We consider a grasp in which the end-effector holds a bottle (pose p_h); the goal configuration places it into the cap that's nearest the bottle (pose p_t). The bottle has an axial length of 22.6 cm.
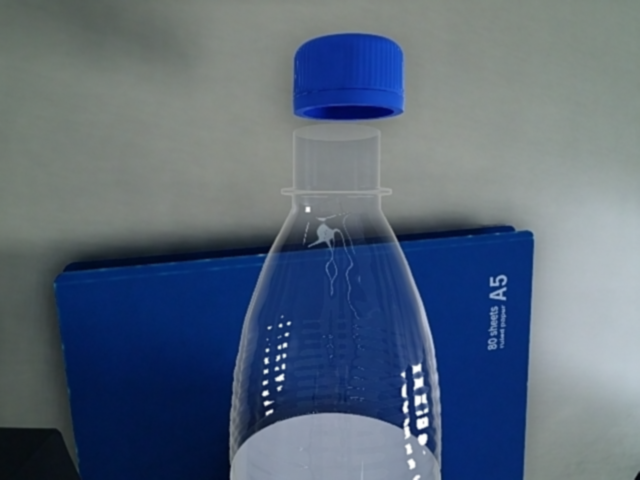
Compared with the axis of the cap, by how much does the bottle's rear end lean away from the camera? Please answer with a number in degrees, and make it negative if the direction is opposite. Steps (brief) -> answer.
If it were straight, the bottle would be seen about 84° from end-on
It's seen about 79° from end-on
Its rear end leans 84 - 79 = 5° towards the camera, so its leading end points away from the camera
Answer: -5
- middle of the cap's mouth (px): [348, 113]
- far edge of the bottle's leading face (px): [337, 140]
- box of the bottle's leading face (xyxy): [293, 123, 380, 140]
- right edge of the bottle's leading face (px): [380, 132]
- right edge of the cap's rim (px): [394, 112]
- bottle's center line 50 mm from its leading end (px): [335, 304]
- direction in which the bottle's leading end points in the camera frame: [0.00, -1.00, -0.06]
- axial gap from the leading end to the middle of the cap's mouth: 5.6 mm
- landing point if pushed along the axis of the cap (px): [336, 113]
